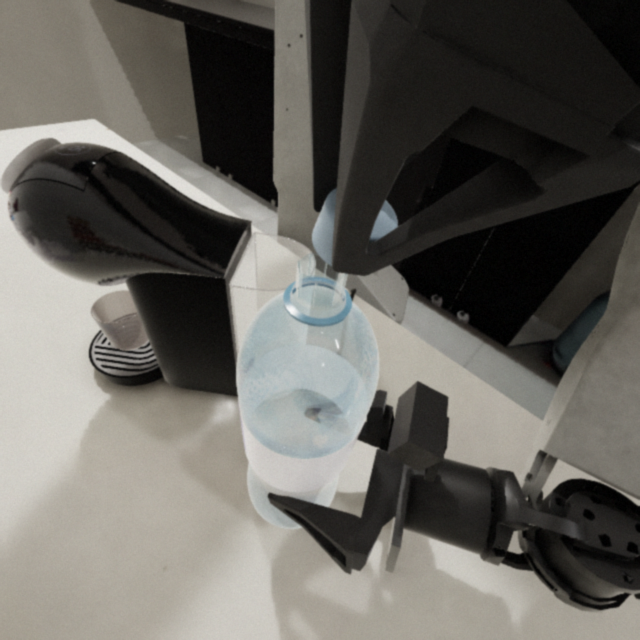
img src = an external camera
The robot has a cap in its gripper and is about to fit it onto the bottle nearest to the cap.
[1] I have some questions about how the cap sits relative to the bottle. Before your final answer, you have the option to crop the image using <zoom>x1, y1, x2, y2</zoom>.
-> <zoom>260, 190, 420, 350</zoom>
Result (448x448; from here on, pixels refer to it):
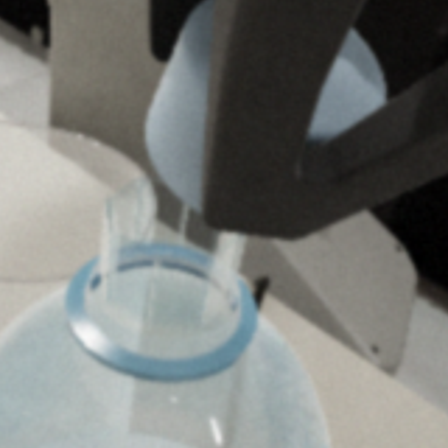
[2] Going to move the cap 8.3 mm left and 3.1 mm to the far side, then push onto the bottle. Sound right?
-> Not yet. Tilt the cap's back end 11.4° left and 12.2° to the far side, pivoting on its lower end. Then make that move, and slide it straight on.
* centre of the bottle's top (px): (175, 216)
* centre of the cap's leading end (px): (242, 151)
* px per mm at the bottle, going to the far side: 3.9
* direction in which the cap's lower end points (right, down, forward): [-0.27, 0.48, 0.83]
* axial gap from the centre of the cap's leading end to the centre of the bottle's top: 15.5 mm
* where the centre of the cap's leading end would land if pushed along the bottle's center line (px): (225, 237)
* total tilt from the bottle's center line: 16.6°
